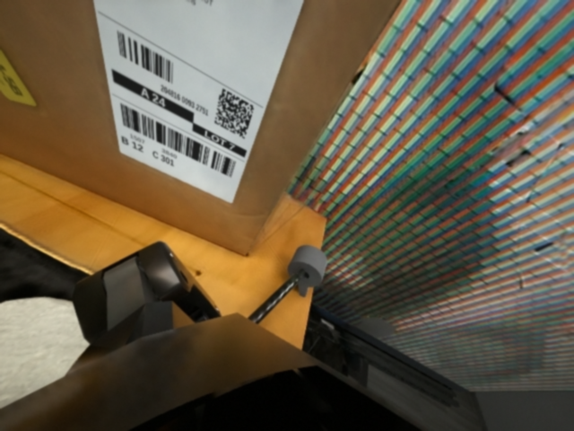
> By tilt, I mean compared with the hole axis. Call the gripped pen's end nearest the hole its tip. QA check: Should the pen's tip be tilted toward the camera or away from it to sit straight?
The tip should be tilted 4.8° toward the camera.
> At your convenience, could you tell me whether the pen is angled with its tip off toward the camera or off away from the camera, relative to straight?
Away
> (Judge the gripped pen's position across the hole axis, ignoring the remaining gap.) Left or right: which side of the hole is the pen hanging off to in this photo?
left
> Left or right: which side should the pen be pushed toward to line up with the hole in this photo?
right
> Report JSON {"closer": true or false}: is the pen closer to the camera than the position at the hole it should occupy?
{"closer": true}
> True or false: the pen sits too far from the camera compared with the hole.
False
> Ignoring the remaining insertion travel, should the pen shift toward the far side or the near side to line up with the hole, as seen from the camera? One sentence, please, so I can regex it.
It should shift toward the far side.
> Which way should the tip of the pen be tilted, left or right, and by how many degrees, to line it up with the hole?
Left, 16.9 degrees
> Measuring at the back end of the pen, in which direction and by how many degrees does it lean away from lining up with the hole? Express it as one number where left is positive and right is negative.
+16.9°
